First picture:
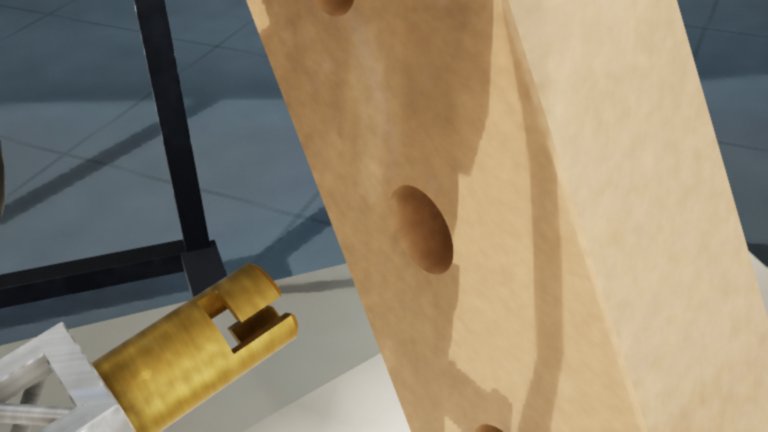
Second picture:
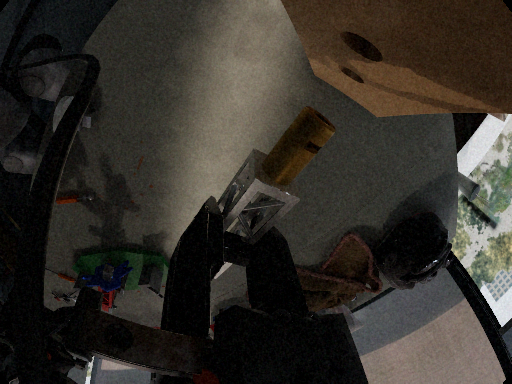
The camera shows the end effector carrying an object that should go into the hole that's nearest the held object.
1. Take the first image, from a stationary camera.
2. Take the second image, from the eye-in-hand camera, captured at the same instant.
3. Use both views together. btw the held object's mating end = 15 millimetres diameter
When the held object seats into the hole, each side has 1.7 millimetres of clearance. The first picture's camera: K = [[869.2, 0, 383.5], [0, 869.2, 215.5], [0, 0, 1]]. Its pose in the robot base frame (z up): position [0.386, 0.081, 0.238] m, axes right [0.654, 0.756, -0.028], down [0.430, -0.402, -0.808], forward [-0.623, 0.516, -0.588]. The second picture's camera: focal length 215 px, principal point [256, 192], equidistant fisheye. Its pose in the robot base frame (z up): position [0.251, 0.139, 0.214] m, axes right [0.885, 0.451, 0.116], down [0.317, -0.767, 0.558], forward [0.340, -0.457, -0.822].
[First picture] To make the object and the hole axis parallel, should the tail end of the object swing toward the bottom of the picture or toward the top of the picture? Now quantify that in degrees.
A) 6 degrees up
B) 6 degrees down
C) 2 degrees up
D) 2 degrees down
A
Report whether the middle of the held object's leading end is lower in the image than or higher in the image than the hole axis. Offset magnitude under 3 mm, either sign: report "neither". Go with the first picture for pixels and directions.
neither
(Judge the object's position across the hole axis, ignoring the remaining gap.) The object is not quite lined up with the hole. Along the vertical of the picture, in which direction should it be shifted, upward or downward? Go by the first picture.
Downward
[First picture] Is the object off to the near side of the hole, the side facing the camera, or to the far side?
near
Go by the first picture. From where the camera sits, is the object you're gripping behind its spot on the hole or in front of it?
In front
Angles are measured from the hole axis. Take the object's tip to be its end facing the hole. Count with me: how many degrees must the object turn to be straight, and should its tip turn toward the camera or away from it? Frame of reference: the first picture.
8 degrees, away from the camera.
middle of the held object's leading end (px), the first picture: [274, 298]
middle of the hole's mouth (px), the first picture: [420, 230]
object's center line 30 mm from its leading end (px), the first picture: [116, 403]
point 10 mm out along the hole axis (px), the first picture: [379, 251]
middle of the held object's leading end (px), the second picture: [321, 117]
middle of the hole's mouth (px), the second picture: [361, 46]
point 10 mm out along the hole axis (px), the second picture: [349, 66]
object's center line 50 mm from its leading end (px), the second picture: [252, 201]
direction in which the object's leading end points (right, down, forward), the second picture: [0.52, -0.64, -0.57]
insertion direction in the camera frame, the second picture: [0.48, -0.76, -0.45]
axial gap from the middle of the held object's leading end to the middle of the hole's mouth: 32.9 mm
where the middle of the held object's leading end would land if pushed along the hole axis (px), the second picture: [365, 47]
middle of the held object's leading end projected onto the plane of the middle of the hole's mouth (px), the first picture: [422, 221]
